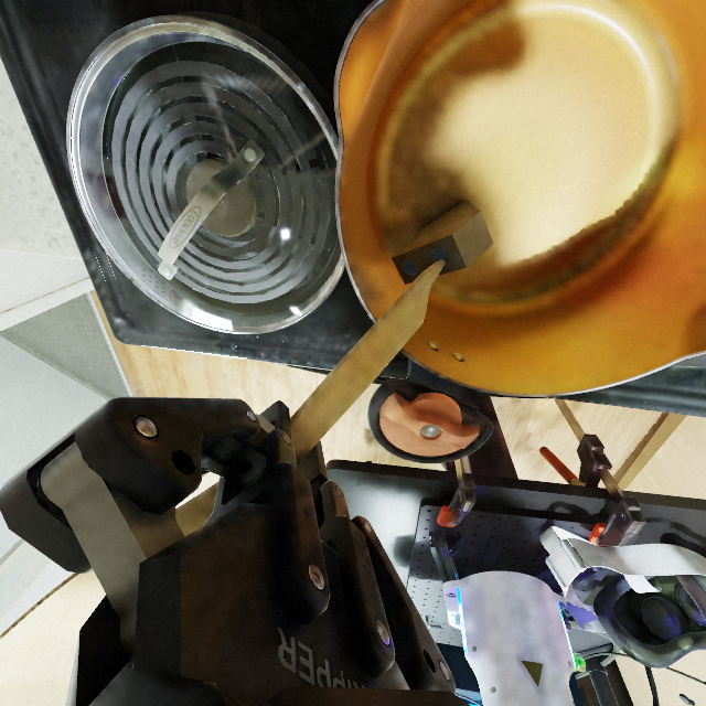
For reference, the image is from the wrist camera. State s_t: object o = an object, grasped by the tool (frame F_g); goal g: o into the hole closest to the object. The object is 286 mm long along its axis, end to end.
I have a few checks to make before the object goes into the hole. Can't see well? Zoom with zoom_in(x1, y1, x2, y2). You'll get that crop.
zoom_in(380, 220, 500, 340)
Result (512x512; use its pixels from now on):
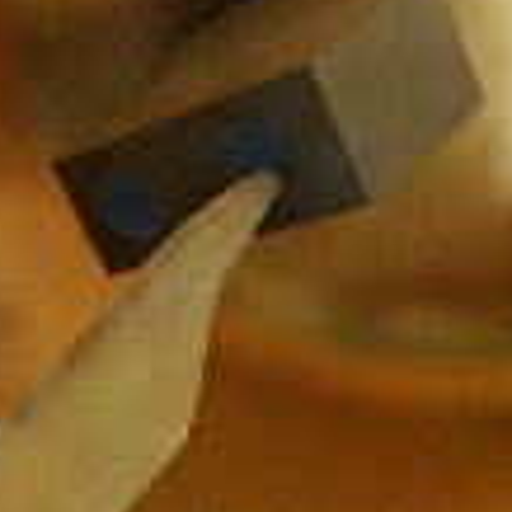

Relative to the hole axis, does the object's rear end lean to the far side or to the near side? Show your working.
Leading end at (267,178)
50 mm back along its center line: (78,383)
If it were straight, that would be at (64,349)
The difference has a component of 12.7 px to the far side
At about 4.51 px/mm, that's 12.7 / 4.51 = 2.8 mm
Its rear end leans asin(2.8 / 50) = 3° that way, so its leading end points to the near side
Final answer: far side

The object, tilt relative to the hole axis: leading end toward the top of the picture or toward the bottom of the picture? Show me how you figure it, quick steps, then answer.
Leading end at (267,178)
50 mm back along its center line: (78,383)
If it were straight, that would be at (64,349)
The difference has a component of 35.5 px toward the bottom of the picture
At about 7.28 px/mm, that's 35.5 / 7.28 = 4.9 mm
Its rear end leans asin(4.9 / 50) = 6° that way, so its leading end points toward the top of the picture
Final answer: up

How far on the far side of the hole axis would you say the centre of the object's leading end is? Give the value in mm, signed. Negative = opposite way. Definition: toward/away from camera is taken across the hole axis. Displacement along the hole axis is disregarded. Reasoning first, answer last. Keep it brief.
Leading end at (267,178), hole at (257,164)
Gap along the axis ≈ 5.1 mm
Pushed straight in, it lands at (285,163)
Its miss has a component of 22.0 px to the near side
Scale that way ≈ 5.18 px/mm
Offset = 22.0 / 5.18 = 4.2 mm
Final answer: -4.2

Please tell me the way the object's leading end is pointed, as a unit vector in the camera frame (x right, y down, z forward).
[0.63, -0.68, 0.38]

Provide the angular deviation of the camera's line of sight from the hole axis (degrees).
42

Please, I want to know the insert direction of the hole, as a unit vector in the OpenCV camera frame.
[0.67, -0.59, 0.44]

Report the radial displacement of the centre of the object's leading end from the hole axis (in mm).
5.0
